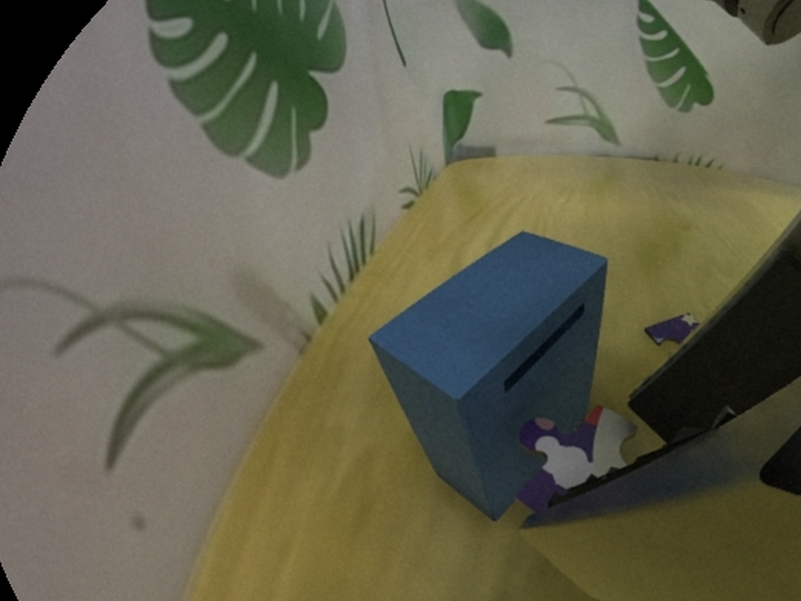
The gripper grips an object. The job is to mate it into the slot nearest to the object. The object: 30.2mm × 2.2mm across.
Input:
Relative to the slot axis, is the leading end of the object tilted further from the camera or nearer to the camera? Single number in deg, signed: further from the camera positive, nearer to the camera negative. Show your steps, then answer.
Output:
Leading end at [524, 426]
20 mm back along its center line: [596, 471]
If it were straight, that would be at [597, 472]
The difference has a component of 1.3 px nearer to the camera
At about 0.82 px/mm, that's 1.3 / 0.82 = 1.6 mm
Its rear end leans asin(1.6 / 20) = 5° that way, so its leading end points further from the camera
Final answer: 5
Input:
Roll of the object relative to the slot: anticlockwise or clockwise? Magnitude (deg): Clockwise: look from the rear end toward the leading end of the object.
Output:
2° clockwise
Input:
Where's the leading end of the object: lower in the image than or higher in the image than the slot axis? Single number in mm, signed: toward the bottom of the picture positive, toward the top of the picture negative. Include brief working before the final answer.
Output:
Leading end at [524, 426], slot at [549, 343]
Gap along the axis ≈ 3.2 mm
Pushed straight in, it lands at [513, 420]
Its miss has a component of 84.4 px toward the bottom of the picture
Scale that way ≈ 4.36 px/mm
Offset = 84.4 / 4.36 = 19.4 mm
Final answer: 19.4
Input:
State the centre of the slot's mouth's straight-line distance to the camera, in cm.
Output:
8.2 cm
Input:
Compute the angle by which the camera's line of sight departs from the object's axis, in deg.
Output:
65
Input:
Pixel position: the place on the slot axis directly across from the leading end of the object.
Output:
[560, 349]
